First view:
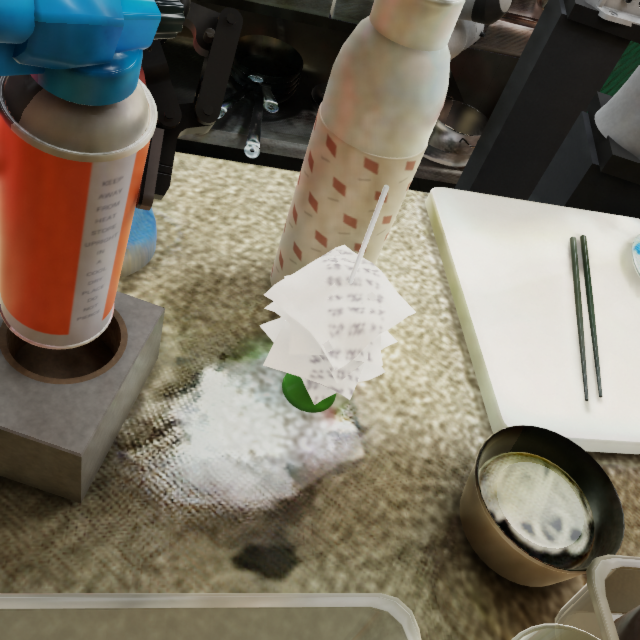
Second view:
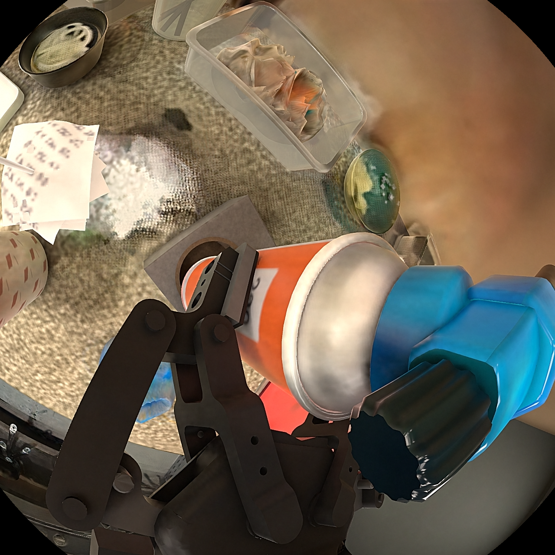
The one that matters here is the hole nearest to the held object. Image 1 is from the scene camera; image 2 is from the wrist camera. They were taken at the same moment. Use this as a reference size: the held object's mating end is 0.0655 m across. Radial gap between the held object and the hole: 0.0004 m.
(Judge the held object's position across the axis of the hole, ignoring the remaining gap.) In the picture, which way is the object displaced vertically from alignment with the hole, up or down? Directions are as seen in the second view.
Down

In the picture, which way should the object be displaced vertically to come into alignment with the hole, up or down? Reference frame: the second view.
Up

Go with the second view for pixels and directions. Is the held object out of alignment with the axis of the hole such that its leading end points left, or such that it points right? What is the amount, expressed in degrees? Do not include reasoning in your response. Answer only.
1° left

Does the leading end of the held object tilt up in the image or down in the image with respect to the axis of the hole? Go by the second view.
Down

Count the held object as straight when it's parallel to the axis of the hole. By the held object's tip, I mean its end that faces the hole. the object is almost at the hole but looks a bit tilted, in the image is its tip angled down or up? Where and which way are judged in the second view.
its tip is angled down.
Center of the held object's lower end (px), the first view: (57, 303)
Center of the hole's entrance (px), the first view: (65, 334)
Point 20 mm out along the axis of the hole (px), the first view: (64, 313)
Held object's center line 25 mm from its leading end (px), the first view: (60, 279)
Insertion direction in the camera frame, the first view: [-0.25, 0.65, 0.72]
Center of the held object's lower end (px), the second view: (216, 292)
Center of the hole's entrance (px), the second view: (213, 275)
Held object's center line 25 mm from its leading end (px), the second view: (226, 295)
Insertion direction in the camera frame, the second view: [-0.53, -0.19, 0.83]
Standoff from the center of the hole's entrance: 16.2 mm
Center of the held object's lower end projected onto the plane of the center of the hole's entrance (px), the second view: (211, 288)
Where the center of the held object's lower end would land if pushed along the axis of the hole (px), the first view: (58, 320)

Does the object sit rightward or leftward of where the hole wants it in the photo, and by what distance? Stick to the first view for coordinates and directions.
Leftward, 3.7 mm
